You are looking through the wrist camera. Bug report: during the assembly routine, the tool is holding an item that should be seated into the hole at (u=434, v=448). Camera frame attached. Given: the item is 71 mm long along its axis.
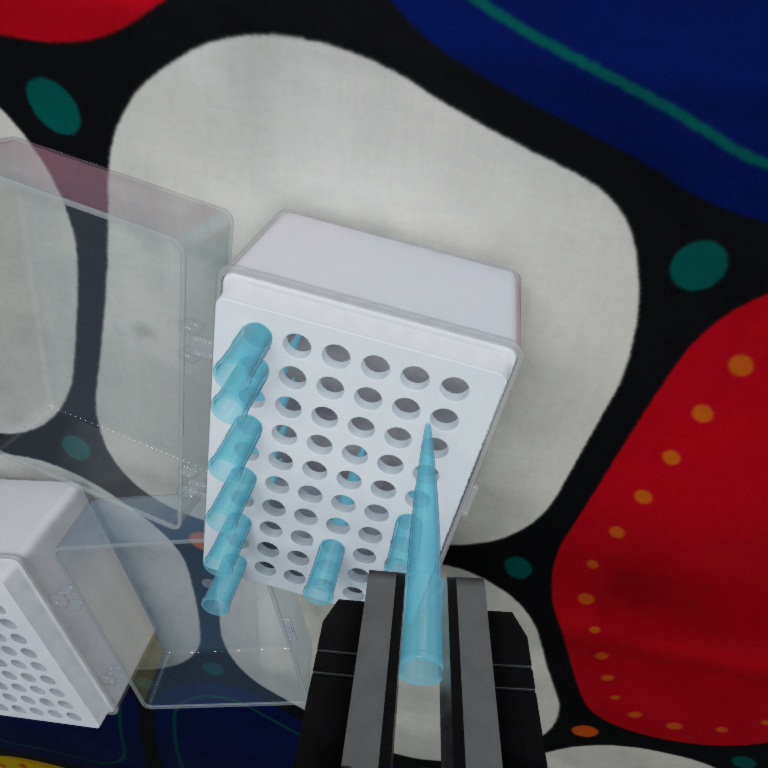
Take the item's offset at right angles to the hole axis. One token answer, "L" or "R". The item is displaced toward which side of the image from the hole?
L
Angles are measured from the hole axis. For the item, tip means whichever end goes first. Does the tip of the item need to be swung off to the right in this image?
Yes.
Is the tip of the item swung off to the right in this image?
No.
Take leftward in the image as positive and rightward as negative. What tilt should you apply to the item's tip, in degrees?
-6°
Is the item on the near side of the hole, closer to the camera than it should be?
Yes
